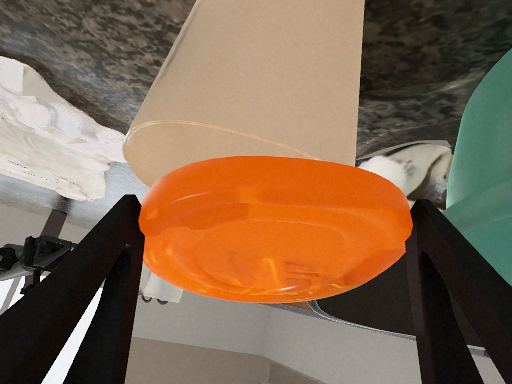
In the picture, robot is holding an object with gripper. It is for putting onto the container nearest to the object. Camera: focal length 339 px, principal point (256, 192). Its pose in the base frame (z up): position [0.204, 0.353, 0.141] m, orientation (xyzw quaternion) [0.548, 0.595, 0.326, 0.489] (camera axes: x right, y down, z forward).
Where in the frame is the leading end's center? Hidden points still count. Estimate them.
(262, 246)
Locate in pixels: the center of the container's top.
(231, 195)
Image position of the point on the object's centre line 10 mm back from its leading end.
(261, 269)
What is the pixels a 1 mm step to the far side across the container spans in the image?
0.7
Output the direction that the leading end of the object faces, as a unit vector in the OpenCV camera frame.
[0.04, -0.86, 0.50]
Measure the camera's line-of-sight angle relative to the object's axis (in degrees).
69 degrees
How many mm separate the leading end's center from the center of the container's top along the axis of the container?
18.2 mm
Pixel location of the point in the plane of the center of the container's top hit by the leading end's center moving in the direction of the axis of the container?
(271, 206)
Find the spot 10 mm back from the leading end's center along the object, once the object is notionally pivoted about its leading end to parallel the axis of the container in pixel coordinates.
(257, 269)
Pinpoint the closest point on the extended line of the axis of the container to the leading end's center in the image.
(220, 235)
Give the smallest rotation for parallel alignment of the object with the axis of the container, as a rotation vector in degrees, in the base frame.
[12, 11, 0]
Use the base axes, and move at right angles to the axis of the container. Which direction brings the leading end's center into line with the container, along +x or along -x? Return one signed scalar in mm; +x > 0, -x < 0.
-5.8
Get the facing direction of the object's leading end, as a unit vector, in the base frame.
[0.19, -0.20, -0.96]
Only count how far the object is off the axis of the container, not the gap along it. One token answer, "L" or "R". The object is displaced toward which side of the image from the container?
R
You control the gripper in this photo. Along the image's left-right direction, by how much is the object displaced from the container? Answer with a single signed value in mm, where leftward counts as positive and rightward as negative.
-18.5 mm
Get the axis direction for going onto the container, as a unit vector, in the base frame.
[0.00, 0.00, -1.00]
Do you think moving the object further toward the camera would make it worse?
No
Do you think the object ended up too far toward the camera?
No
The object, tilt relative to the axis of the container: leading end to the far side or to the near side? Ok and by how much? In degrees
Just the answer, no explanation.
far side, 13 degrees
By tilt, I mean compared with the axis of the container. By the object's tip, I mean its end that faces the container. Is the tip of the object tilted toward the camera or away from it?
away
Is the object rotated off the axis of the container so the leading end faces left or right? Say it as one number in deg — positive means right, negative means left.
-10
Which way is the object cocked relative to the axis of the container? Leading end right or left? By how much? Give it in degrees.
left, 10 degrees
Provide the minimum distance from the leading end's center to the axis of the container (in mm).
18.7 mm
